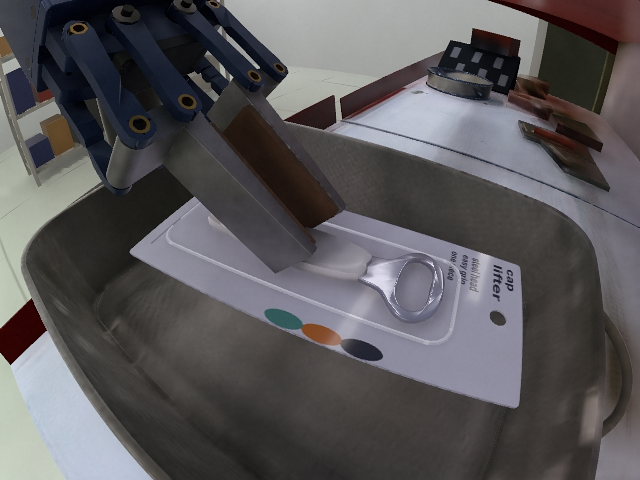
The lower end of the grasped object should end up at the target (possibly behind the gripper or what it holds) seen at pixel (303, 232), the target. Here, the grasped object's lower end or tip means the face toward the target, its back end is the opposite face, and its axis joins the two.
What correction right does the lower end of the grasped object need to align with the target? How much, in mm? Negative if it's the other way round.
-10.7
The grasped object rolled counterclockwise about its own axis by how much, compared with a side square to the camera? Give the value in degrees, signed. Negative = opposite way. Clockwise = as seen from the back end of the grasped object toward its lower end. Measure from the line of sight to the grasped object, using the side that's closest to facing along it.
-20
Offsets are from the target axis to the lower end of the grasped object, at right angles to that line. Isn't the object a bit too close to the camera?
Yes
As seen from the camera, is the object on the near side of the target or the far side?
near
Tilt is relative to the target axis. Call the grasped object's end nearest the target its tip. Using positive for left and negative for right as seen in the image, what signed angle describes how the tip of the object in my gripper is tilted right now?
2°
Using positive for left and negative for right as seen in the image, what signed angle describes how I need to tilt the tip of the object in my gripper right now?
-2°
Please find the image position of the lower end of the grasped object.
[328, 263]
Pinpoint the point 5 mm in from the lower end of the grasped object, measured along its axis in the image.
[329, 254]
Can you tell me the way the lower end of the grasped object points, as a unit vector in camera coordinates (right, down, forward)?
[-0.04, 0.75, 0.66]
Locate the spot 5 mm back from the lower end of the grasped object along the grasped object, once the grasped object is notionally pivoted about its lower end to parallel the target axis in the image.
[329, 253]
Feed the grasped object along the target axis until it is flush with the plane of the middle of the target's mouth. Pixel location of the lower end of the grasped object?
[327, 279]
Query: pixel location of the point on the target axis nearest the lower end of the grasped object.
[303, 216]
